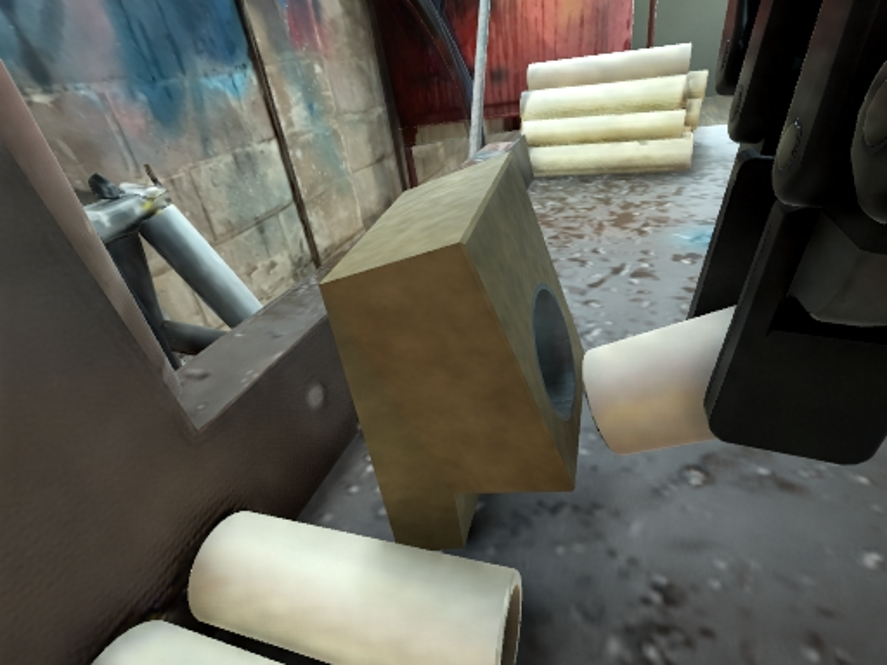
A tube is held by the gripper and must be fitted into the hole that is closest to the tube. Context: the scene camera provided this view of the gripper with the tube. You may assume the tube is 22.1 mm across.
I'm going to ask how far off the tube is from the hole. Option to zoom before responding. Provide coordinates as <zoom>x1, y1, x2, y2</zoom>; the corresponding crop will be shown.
<zoom>460, 190, 790, 520</zoom>
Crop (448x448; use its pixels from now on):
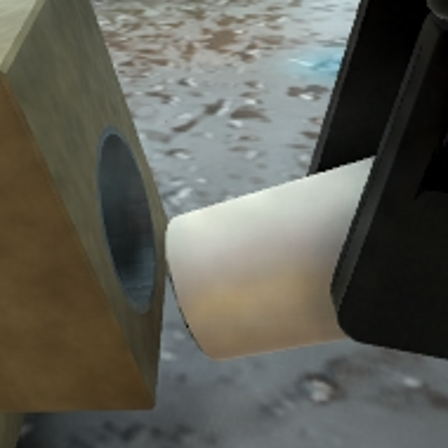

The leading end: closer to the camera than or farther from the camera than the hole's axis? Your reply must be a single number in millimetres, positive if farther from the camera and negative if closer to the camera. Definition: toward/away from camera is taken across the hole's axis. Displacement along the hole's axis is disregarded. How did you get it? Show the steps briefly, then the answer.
Leading end at (195, 287), hole at (129, 218)
Gap along the axis ≈ 6.3 mm
Pushed straight in, it lands at (154, 291)
Its miss has a component of 12.3 px farther from the camera
Scale that way ≈ 1.69 px/mm
Offset = 12.3 / 1.69 = 7.3 mm
Final answer: 7.3

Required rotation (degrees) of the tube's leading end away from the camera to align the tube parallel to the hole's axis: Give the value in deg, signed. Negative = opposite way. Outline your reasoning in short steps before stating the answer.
If it were straight, the tube would be seen about 79° from end-on
It's seen about 73° from end-on
Its tail end leans 79 - 73 = 6° closer to the camera, so its leading end points farther from the camera
Final answer: -6
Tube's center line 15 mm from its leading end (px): (300, 262)
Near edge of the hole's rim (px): (102, 216)
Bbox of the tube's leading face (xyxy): [163, 217, 224, 361]
